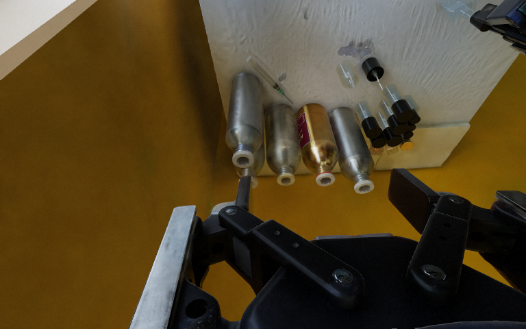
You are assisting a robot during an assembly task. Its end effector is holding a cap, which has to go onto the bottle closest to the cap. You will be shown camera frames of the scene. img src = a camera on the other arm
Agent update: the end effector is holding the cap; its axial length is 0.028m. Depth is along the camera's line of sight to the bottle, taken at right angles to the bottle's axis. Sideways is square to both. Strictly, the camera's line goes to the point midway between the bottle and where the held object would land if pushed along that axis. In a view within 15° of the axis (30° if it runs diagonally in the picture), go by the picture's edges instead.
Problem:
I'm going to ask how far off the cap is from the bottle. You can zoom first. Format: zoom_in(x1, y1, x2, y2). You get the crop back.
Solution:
zoom_in(410, 0, 510, 100)
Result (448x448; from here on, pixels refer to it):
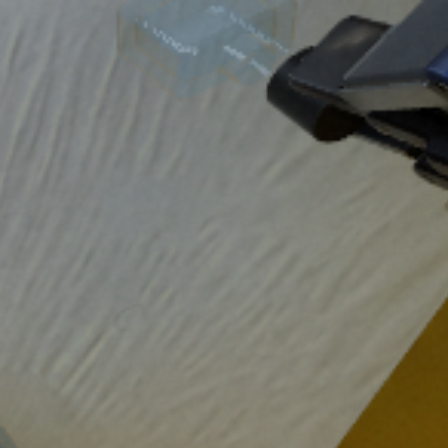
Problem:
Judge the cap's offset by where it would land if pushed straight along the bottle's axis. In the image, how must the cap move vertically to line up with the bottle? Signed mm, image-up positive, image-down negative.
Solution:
-3.8 mm
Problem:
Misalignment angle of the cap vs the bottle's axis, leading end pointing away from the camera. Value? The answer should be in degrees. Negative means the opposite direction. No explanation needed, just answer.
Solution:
-2
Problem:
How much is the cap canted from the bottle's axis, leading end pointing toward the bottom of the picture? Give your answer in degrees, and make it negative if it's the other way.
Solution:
-1
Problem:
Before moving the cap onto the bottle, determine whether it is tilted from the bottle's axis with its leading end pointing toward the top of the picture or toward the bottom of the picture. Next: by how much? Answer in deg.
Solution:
up, 1°
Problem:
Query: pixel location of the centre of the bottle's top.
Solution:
(256, 66)
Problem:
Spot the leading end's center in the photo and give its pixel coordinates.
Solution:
(299, 76)
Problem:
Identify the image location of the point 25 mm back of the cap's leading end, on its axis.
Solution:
(344, 109)
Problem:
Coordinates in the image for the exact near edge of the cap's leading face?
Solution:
(281, 64)
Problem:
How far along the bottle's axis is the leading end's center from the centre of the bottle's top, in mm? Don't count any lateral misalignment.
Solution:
19.5 mm
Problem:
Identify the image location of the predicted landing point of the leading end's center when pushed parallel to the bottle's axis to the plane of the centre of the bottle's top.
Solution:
(267, 55)
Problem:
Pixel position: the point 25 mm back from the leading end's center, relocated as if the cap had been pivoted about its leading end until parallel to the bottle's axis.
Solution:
(344, 106)
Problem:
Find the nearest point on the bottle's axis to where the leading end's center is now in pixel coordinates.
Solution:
(288, 87)
